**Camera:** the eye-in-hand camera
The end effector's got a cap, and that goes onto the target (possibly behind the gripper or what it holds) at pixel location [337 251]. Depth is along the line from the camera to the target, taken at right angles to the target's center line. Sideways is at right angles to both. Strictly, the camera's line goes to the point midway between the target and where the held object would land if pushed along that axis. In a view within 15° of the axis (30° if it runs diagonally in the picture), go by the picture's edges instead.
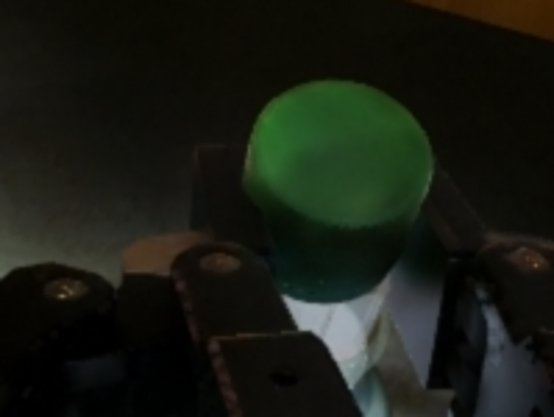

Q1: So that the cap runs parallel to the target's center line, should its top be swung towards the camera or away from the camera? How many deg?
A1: 2 deg away

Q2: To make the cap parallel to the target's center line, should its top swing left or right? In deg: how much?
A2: 0 deg

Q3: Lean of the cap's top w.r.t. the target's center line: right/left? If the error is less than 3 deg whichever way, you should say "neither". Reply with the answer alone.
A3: neither

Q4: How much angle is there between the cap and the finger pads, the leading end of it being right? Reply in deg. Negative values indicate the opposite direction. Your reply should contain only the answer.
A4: 1

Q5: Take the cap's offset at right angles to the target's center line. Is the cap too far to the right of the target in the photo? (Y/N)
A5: N

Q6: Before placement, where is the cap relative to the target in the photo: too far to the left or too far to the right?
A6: It's too far to the left.

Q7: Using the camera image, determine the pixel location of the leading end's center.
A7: (316, 233)

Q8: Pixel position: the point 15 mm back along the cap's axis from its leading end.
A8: (333, 179)

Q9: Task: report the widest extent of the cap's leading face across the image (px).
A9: 163

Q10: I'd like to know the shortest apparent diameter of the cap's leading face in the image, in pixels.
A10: 136

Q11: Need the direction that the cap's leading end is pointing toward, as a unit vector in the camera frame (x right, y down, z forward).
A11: [-0.04, 0.53, 0.85]

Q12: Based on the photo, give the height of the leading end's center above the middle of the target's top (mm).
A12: 3.1

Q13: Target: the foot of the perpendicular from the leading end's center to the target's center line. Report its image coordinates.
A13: (341, 241)

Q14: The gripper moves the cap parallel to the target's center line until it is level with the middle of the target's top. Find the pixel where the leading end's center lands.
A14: (313, 243)

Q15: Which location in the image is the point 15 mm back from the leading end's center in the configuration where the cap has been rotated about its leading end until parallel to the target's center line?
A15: (334, 177)
